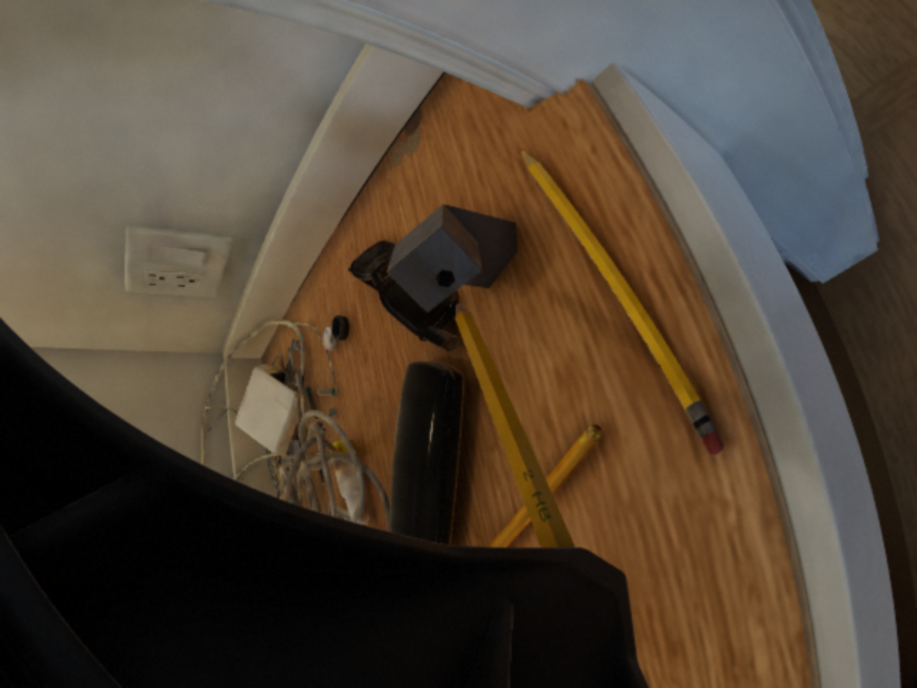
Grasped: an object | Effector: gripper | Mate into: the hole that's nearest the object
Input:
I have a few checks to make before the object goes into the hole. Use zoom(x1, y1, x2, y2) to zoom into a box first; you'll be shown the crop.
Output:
zoom(380, 220, 530, 370)
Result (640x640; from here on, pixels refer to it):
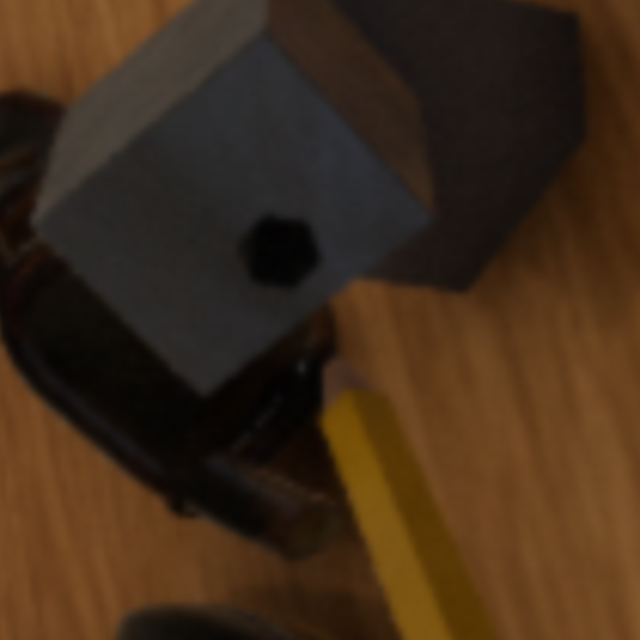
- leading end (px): [333, 359]
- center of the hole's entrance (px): [279, 252]
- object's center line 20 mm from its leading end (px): [370, 449]
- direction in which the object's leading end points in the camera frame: [-0.17, -0.48, 0.86]
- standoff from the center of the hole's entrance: 7 mm
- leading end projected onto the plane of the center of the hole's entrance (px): [332, 327]

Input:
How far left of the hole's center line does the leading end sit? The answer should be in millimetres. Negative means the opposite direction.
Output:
-5

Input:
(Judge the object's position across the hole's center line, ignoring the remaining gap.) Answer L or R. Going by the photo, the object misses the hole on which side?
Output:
R

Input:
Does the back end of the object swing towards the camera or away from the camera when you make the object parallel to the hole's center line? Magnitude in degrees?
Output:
3 degrees away

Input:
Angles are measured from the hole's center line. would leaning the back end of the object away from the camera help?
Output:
yes

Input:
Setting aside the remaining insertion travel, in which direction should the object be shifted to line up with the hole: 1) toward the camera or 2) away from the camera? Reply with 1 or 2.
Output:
1
